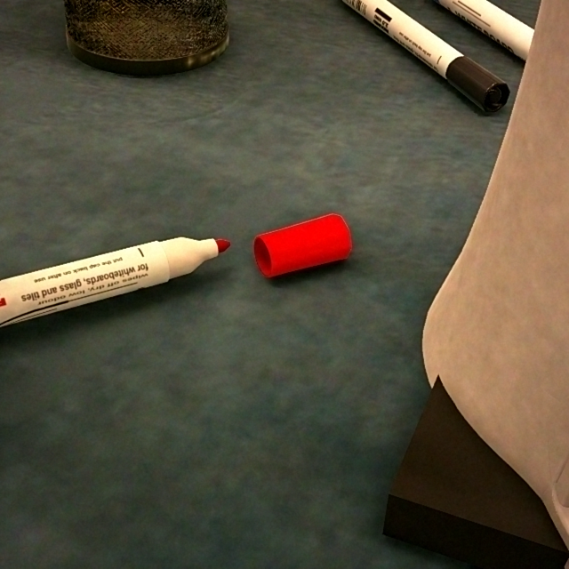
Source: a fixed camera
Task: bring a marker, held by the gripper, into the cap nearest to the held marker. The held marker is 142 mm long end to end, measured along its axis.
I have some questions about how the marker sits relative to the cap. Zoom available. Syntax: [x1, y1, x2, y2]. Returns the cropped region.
[170, 160, 320, 310]
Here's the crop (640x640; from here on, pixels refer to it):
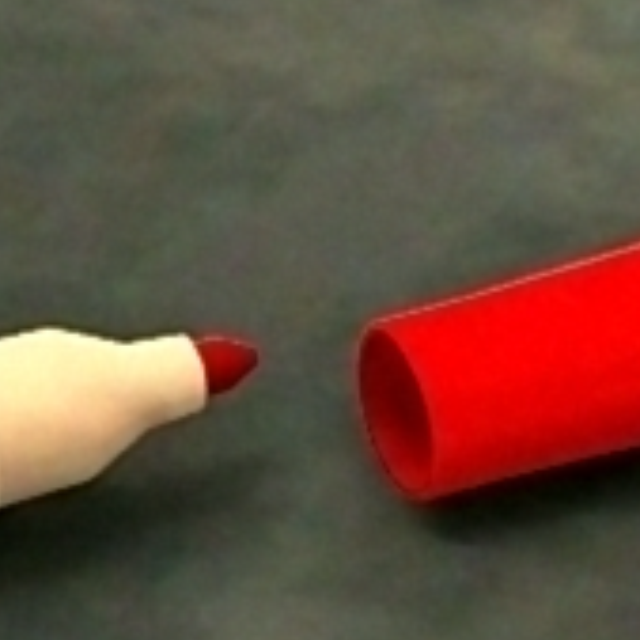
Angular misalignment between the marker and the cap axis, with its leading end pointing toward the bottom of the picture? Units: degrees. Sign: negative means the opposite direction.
0.0
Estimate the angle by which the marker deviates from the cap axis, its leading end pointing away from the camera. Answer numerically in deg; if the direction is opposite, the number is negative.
1.7
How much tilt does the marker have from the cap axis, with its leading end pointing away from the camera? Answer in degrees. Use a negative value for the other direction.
1.7
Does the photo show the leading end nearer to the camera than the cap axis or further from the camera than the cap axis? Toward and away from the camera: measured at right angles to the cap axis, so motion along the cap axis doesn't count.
further
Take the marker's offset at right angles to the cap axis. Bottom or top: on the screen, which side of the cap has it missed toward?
top
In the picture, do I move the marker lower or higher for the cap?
Move it lower in the picture.
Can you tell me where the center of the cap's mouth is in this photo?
[395, 412]
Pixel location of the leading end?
[254, 356]
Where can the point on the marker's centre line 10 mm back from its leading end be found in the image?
[146, 384]
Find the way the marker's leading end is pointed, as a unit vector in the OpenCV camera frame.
[0.88, -0.25, 0.41]
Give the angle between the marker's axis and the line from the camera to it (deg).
68.4
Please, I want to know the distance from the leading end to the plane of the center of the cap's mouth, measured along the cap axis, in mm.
8.5
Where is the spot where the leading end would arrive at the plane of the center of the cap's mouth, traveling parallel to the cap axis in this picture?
[346, 331]
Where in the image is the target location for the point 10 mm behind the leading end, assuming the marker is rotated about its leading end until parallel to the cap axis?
[144, 384]
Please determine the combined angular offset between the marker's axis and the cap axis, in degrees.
1.7
